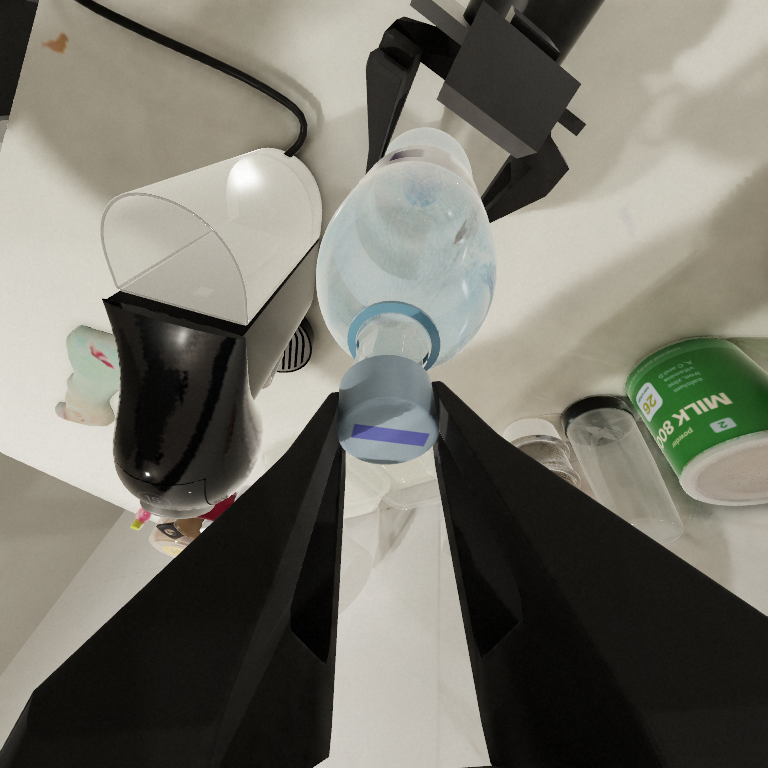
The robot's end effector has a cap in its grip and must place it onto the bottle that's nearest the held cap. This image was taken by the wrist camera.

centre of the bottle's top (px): (386, 380)
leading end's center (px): (385, 392)
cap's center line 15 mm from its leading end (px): (388, 430)
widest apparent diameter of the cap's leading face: 93 px
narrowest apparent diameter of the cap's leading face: 68 px
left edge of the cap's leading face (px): (338, 389)
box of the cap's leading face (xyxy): [339, 354, 432, 423]
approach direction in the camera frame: [0.13, -0.67, 0.73]
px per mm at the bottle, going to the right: 3.2
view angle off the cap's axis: 43 degrees
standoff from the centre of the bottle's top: 3.3 mm
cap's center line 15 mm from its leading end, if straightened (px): (379, 430)
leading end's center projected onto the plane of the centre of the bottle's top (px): (387, 385)
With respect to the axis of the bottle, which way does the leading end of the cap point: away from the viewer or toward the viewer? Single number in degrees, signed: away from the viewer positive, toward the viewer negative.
+2
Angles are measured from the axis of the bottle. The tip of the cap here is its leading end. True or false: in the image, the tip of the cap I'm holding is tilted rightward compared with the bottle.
False
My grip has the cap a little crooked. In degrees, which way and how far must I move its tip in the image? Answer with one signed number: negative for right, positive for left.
-9°
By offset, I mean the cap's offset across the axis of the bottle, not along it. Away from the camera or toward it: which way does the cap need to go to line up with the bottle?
toward
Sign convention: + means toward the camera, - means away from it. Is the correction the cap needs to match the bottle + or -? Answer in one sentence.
The correction is +.
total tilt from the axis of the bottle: 9 degrees
